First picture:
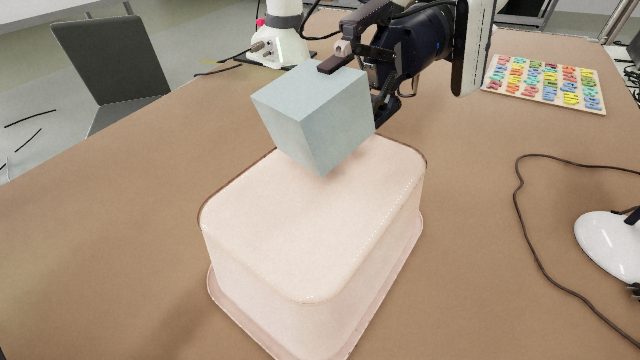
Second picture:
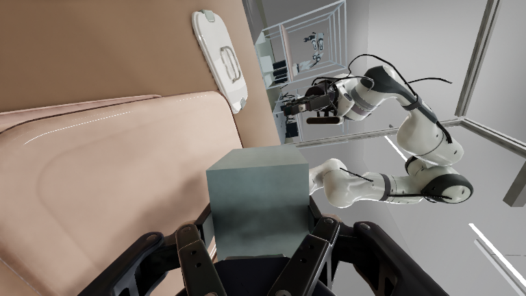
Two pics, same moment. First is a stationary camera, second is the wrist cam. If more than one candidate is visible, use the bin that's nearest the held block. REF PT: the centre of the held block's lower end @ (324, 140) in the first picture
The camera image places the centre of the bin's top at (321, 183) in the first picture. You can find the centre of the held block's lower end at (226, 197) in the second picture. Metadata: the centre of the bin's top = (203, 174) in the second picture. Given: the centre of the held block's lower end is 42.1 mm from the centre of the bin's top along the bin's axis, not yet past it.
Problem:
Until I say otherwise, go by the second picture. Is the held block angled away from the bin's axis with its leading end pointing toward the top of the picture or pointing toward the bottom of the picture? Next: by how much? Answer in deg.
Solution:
Up, 2°
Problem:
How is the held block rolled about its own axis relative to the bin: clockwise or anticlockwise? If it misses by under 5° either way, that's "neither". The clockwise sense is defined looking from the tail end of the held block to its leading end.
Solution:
Clockwise
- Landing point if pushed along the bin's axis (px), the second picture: (194, 199)
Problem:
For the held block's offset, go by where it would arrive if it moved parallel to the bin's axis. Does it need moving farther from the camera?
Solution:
Yes.
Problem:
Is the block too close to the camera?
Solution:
Yes.
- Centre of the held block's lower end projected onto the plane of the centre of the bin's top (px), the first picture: (325, 166)
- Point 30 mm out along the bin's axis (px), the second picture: (223, 172)
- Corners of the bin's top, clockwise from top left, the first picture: (204, 213), (325, 121), (419, 157), (314, 295)
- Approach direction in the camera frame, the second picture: [-0.94, 0.14, 0.30]
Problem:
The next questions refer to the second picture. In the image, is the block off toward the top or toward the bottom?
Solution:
Bottom
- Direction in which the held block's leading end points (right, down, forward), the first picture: [0.27, 0.64, 0.72]
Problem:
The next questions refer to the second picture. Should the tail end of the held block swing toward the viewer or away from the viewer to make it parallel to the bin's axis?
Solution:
Toward
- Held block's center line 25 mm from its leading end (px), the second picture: (249, 196)
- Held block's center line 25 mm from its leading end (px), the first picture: (319, 125)
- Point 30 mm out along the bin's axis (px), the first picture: (321, 165)
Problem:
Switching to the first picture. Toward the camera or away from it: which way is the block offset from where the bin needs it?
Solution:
Away
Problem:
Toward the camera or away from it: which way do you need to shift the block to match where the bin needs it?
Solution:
Toward
